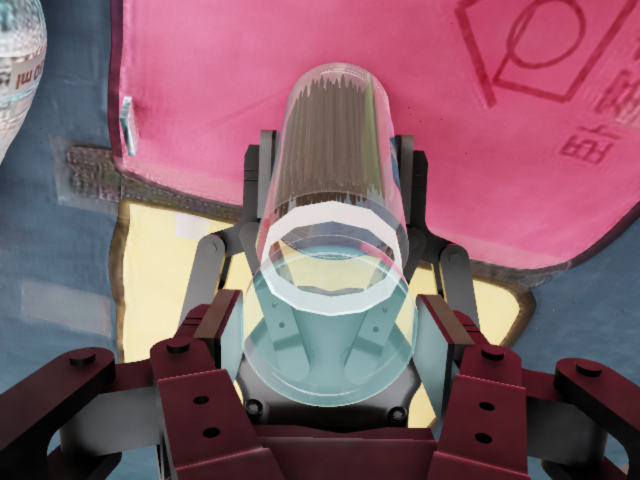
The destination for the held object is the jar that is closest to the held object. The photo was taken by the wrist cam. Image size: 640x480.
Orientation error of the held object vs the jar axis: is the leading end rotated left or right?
Left
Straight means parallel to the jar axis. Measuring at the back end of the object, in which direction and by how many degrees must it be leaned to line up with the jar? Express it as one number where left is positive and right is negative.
+2°
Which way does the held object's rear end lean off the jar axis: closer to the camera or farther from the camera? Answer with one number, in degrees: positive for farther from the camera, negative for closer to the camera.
-24
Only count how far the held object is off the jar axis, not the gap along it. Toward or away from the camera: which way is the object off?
Away from the camera
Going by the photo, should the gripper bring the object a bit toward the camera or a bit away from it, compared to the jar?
A bit toward the camera, 4.2 mm.
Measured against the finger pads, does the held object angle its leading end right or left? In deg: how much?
0°
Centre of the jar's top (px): [330, 271]
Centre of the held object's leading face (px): [328, 314]
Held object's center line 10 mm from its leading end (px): [328, 329]
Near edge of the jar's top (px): [333, 218]
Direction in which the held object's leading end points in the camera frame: [-0.01, -0.32, 0.95]
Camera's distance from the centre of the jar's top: 17.0 cm
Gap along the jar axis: 14.8 mm
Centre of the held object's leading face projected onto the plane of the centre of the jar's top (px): [329, 280]
